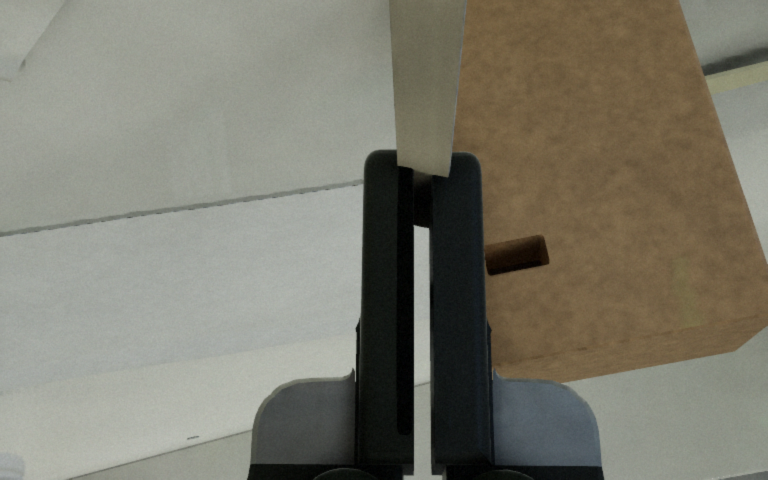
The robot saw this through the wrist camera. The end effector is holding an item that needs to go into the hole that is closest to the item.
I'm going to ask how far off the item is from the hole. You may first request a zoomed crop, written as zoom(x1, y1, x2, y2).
zoom(300, 60, 630, 390)
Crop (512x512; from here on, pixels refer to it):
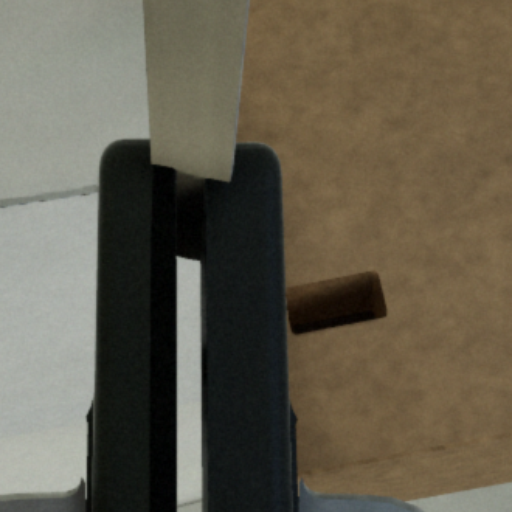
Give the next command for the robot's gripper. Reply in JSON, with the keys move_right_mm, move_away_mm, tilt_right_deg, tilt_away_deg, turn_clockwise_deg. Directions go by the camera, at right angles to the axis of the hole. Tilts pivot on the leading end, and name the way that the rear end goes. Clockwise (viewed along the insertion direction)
{"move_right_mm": 14.1, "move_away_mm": 0.4, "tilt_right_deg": -6, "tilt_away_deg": 1, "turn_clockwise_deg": -22}
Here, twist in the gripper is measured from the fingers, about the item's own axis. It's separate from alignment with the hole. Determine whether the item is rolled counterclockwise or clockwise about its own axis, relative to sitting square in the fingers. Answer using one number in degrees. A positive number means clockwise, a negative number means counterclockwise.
12.1
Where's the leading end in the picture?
(189, 253)
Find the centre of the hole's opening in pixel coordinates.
(334, 302)
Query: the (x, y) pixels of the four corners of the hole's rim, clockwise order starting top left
(282, 288), (377, 269), (388, 316), (292, 335)
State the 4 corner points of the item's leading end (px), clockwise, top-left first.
(163, 241), (219, 252), (216, 265), (160, 254)
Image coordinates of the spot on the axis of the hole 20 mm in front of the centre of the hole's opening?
(335, 240)
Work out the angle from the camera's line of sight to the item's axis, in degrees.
19.6 degrees
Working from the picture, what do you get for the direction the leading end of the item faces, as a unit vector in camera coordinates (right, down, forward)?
[0.03, 0.32, 0.95]
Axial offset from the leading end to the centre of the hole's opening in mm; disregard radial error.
23.7 mm
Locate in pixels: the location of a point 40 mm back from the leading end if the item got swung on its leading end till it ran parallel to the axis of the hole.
(128, 53)
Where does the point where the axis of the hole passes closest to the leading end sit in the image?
(335, 227)
